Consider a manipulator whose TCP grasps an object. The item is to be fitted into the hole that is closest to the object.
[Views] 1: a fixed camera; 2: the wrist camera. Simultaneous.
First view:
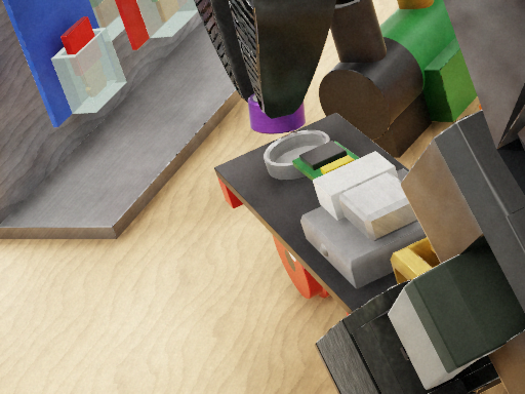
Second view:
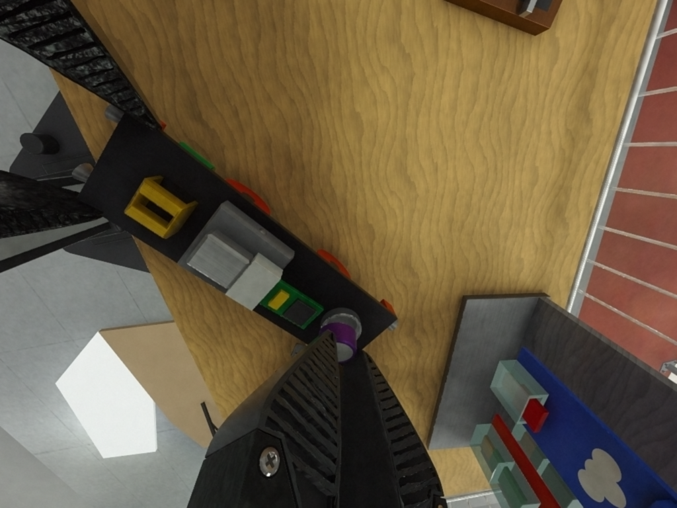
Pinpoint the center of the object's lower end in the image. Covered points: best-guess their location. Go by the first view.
(278, 125)
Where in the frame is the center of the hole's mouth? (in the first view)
(296, 147)
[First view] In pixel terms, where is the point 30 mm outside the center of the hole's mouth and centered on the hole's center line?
(270, 68)
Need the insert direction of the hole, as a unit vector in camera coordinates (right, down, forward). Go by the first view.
[0.29, 0.84, 0.45]
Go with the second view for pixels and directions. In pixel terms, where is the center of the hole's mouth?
(341, 330)
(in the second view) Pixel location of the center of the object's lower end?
(337, 333)
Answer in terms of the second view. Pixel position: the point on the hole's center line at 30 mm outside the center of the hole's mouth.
(347, 376)
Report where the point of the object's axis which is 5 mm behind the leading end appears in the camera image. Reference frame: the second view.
(337, 342)
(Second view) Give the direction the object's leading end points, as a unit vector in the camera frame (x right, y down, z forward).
[0.04, -0.58, 0.81]
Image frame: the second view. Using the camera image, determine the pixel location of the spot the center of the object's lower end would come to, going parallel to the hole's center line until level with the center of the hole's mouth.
(335, 314)
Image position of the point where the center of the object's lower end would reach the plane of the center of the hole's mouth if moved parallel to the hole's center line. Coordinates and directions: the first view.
(290, 164)
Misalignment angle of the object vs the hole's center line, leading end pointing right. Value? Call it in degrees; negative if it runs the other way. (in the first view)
-12
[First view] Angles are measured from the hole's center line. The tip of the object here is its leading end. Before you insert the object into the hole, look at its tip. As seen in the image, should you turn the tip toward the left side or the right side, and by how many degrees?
The right side, 12 degrees
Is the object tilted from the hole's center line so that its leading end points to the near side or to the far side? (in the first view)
near side
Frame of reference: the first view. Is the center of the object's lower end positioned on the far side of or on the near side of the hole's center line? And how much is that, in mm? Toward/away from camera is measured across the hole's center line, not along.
near side, 11 mm
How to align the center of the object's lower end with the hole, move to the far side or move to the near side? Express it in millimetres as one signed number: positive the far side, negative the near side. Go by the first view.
11
